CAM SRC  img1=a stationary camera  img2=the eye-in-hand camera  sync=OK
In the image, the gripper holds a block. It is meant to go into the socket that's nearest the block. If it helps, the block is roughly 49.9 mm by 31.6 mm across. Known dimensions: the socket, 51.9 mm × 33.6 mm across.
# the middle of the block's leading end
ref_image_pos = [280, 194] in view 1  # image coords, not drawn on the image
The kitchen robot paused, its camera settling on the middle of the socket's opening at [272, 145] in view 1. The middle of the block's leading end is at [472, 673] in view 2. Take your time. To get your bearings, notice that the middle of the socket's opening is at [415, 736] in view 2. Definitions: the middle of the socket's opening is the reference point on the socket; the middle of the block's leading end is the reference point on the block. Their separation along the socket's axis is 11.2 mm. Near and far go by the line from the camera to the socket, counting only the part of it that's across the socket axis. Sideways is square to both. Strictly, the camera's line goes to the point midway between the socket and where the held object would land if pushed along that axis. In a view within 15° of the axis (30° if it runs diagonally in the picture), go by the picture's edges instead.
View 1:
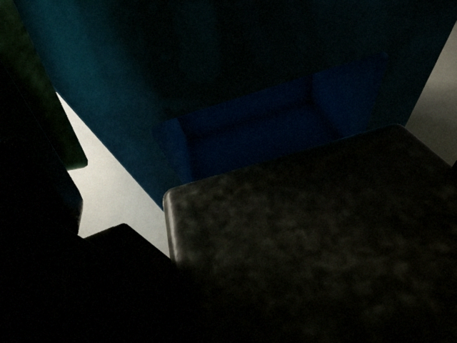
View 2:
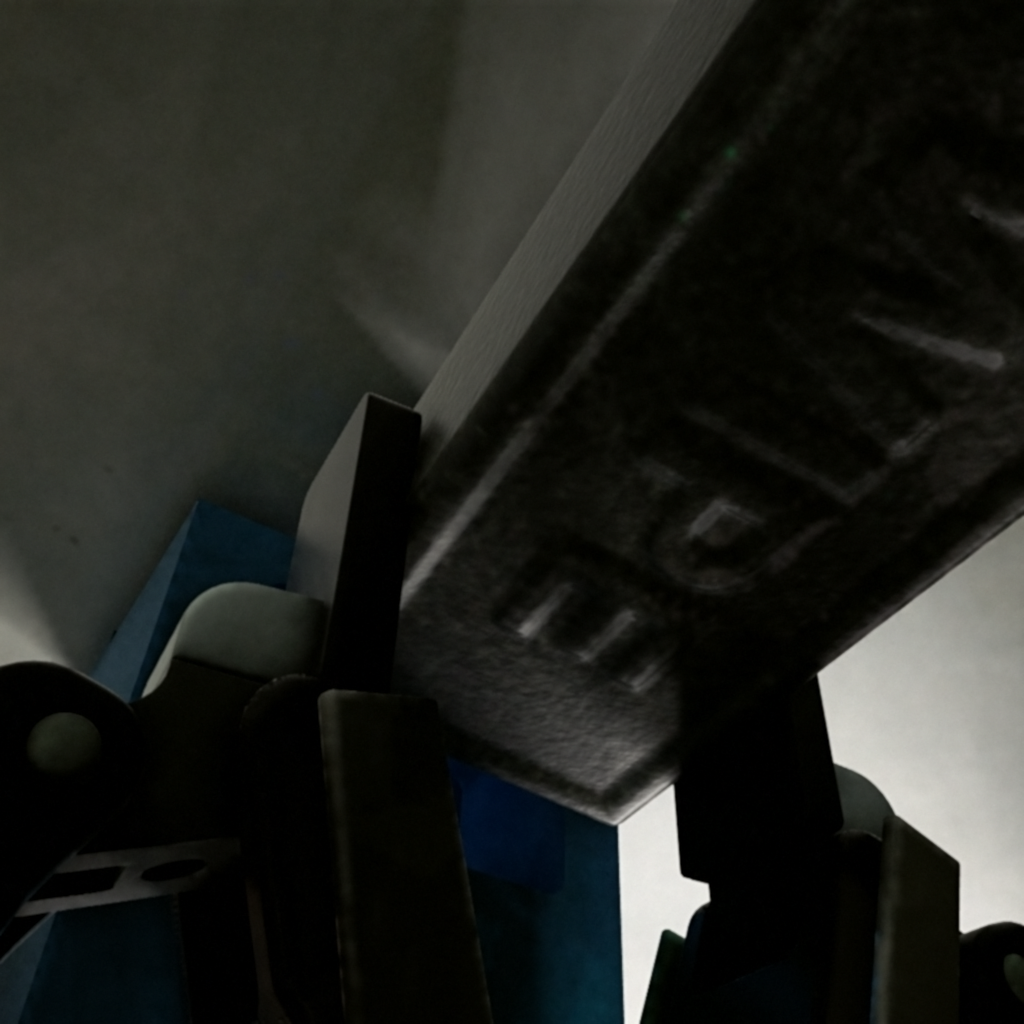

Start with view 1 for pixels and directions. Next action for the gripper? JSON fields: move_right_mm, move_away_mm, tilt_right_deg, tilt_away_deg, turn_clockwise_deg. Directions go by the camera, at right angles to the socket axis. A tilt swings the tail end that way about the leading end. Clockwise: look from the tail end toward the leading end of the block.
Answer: {"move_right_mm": 3.5, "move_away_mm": -4.7, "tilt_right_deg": -3, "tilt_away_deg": -2, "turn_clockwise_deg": -6}
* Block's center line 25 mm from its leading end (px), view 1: [337, 305]
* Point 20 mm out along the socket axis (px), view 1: [305, 211]
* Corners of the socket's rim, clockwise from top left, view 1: [146, 126], [392, 48], [356, 158], [197, 207]
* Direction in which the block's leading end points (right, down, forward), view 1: [-0.27, -0.73, 0.62]
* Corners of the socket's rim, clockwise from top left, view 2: [270, 577], [565, 697], [564, 898], [216, 786]
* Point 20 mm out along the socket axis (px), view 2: [489, 669]
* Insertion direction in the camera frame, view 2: [-0.54, 0.57, 0.62]
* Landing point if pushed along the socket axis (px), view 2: [433, 710]
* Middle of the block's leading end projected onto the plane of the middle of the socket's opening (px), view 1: [265, 161]
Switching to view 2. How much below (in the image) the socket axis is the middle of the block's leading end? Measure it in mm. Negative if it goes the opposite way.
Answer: -1
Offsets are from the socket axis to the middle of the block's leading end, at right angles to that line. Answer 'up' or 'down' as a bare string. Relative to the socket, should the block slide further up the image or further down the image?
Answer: down
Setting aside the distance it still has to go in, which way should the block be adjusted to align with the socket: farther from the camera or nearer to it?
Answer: Nearer
